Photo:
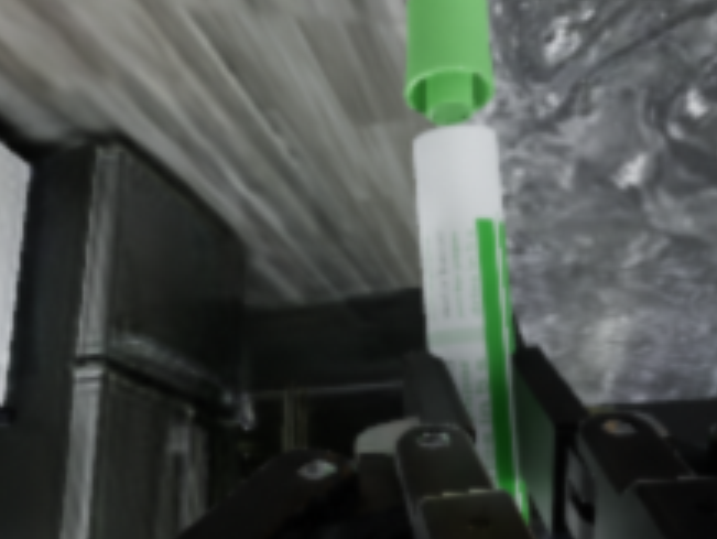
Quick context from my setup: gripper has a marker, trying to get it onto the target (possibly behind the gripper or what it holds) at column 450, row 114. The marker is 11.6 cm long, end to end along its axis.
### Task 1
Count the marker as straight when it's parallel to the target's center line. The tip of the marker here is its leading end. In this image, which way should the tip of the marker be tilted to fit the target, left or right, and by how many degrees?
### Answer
Right, 2 degrees
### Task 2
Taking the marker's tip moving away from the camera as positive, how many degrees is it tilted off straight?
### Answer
-13°
